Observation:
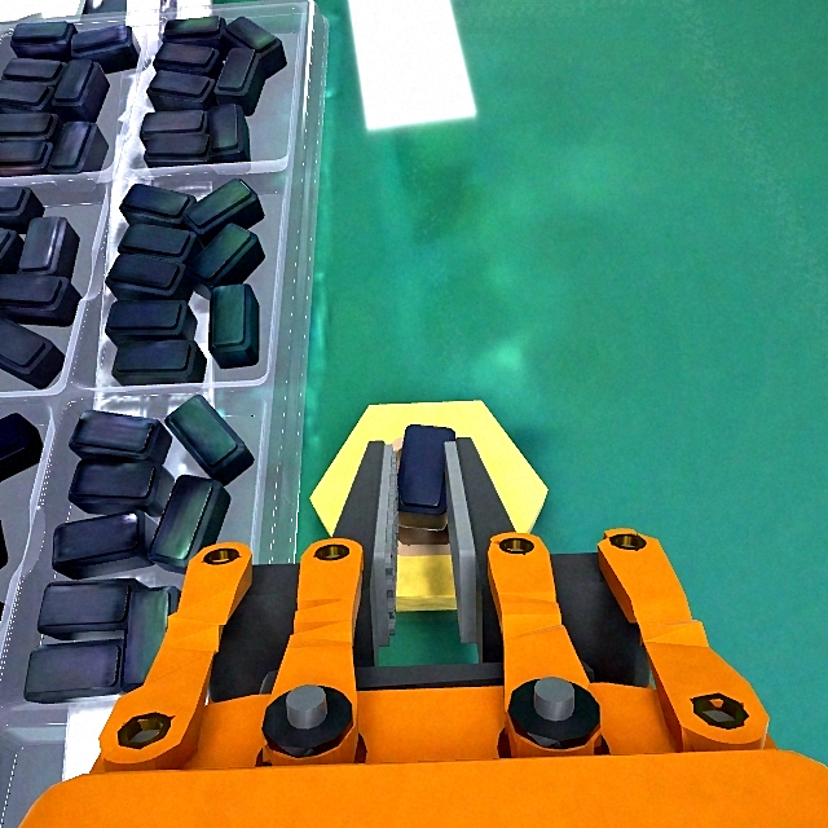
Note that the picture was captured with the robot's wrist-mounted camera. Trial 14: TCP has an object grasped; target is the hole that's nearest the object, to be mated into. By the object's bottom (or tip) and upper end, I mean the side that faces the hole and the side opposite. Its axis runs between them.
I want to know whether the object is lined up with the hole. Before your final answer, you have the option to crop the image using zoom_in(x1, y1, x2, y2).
zoom_in(330, 410, 520, 600)
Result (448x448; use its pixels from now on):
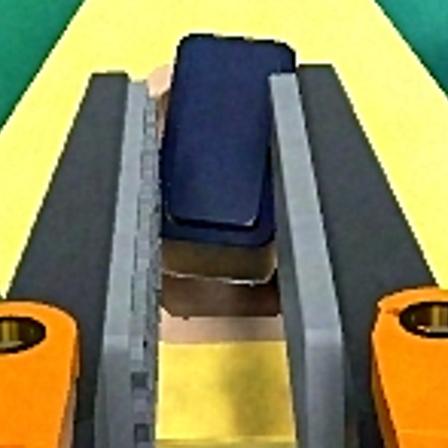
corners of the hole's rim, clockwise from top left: [156, 85], [298, 80], [311, 314], [159, 319]
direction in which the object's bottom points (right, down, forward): [0.04, 0.52, 0.85]
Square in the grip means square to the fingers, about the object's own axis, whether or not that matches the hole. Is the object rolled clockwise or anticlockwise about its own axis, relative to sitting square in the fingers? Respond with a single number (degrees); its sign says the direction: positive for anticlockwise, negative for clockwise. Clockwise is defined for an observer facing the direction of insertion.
-9
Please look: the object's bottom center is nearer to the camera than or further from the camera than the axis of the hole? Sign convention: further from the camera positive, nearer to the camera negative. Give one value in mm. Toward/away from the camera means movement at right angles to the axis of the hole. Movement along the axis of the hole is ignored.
+0.2
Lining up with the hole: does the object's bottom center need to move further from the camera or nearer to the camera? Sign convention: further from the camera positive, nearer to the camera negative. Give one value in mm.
-0.2
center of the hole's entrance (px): [231, 195]
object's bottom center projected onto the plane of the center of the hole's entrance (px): [228, 195]
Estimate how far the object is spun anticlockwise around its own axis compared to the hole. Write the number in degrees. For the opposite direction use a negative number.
-9
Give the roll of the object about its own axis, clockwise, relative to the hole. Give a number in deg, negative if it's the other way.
+9
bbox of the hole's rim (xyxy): [156, 80, 311, 319]
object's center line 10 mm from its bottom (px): [224, 139]
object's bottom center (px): [226, 177]
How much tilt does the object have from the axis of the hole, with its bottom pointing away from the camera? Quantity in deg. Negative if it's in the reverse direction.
-4
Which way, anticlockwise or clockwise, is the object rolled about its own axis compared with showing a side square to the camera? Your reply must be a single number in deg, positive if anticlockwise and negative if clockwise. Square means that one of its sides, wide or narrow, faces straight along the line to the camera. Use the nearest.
-10
